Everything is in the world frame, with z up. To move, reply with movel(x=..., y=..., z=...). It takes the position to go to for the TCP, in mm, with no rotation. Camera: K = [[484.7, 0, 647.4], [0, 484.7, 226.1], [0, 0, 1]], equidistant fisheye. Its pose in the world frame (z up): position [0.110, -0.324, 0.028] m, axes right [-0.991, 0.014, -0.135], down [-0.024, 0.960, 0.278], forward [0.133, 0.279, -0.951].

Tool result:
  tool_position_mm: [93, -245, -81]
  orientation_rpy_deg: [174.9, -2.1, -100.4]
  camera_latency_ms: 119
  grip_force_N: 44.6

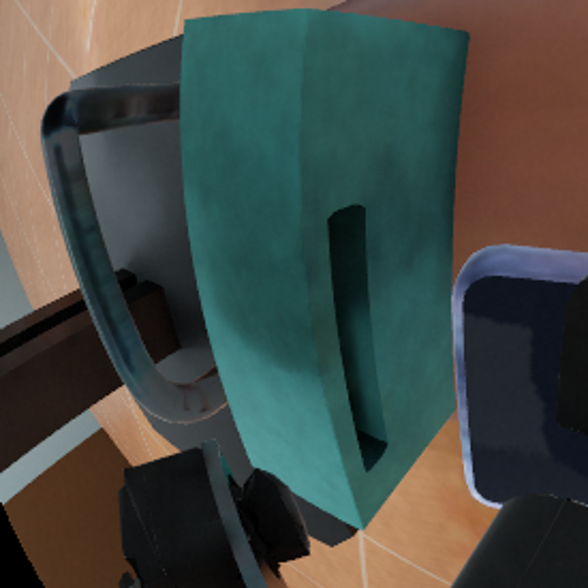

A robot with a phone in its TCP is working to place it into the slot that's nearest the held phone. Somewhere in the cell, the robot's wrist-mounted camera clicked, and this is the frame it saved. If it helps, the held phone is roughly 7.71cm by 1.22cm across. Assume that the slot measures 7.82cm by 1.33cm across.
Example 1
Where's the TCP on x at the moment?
93
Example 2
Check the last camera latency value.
119 ms
